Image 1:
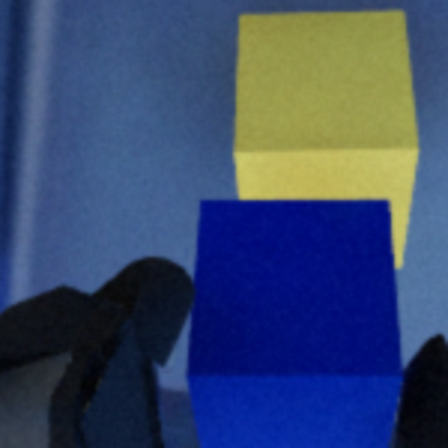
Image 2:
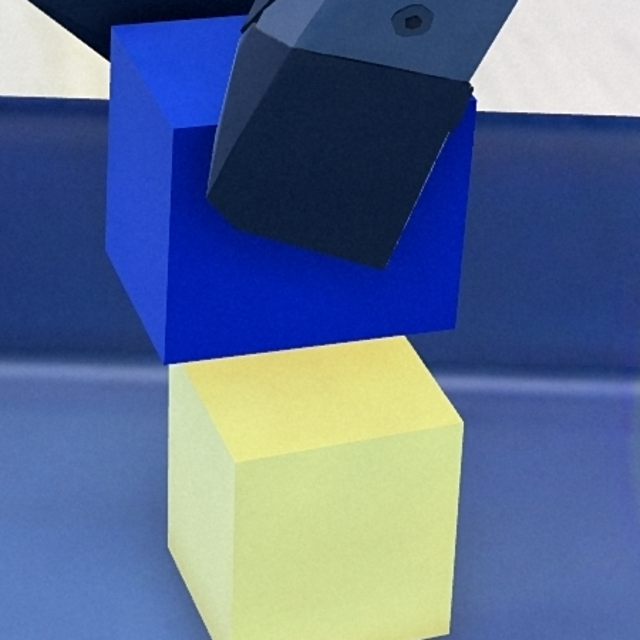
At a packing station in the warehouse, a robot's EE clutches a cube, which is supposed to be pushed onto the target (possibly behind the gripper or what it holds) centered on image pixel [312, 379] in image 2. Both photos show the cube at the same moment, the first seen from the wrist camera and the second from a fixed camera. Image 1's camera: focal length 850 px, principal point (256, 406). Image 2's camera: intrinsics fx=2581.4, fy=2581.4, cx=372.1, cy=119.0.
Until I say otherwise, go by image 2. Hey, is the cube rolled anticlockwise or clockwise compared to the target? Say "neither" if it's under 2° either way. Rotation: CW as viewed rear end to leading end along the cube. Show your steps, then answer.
Across its leading end, its midline runs from (133, 305) to (415, 272)
Matched to the target, that would run from (134, 306) to (414, 271)
So it's rolled about 1° clockwise
=> neither

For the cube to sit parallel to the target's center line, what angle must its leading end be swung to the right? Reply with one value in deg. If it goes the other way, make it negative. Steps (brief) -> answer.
Leading end at (277, 288)
10 mm back along its center line: (281, 215)
If it were straight, that would be at (279, 215)
The difference has a component of 2.4 px to the right
At about 8.48 px/mm, that's 2.4 / 8.48 = 0.3 mm
Its rear end leans asin(0.3 / 10) = 2° that way, so its leading end points to the left
=> 2

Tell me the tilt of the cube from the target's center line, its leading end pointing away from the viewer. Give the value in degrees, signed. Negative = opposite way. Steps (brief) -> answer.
If it were straight, the cube would be seen about 59° from end-on
It's seen about 60° from end-on
Its rear end leans 60 - 59 = 1° away from the viewer, so its leading end points toward the viewer
=> -1

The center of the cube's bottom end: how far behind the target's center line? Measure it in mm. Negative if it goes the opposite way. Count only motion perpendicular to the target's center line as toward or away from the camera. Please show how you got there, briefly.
Image 2: leading end at (277, 288), target at (312, 379)
Image 1: leading end at (294, 278), target at (324, 215)
Let g be the gap along the axis, d the offset away from image 2's camera, and s the offset to the right in image 2
s ≈ -4.6 mm
In image 2 it looks 10.6 mm out along the axis: 0.84 g + 0.54 d = 10.6
In image 1 it looks -5.0 mm across the axis (right is positive): -0.93 d + 0.36 s = -5.0
Solving: g = 10.3 mm, d = 3.6 mm
=> 3.6

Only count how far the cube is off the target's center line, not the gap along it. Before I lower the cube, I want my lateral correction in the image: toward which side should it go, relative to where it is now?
The right.
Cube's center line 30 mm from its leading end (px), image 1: (293, 443)
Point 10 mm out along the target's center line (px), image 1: (325, 264)
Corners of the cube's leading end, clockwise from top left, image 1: (200, 200), (389, 198), (370, 342), (218, 342)
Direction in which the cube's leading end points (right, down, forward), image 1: [0.03, -0.86, 0.51]
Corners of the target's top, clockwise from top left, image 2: (166, 338), (383, 305), (465, 421), (234, 461)
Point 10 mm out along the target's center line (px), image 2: (315, 307)
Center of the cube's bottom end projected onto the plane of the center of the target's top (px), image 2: (275, 362)
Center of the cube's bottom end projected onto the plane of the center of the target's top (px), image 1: (294, 229)
